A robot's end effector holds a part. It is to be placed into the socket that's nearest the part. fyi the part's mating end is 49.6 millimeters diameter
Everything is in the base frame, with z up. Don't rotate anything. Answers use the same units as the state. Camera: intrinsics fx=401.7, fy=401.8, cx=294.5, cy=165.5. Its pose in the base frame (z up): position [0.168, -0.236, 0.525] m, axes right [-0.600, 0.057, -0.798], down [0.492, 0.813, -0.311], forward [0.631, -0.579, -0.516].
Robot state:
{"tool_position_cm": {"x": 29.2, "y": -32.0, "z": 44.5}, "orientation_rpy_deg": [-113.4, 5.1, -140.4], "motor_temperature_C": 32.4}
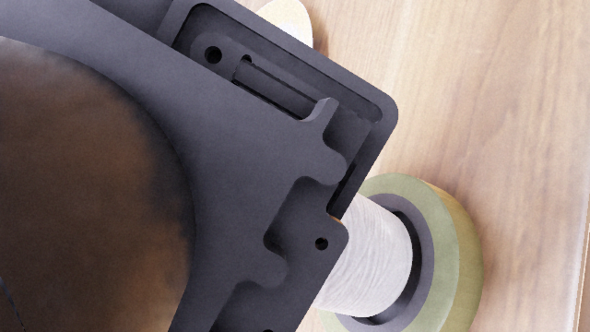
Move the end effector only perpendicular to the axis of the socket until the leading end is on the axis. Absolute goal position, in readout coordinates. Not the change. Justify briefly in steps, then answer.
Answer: Now at {"x": 29.2, "y": -32.0, "z": 44.5}
Move by {"x": 0.2, "y": -0.2, "z": 0.0}
x: 29.2 + 0.2 = 29.4
y: -32.0 - 0.2 = -32.2
z: 44.5 + 0.0 = 44.5
So: {"x": 29.4, "y": -32.2, "z": 44.5}
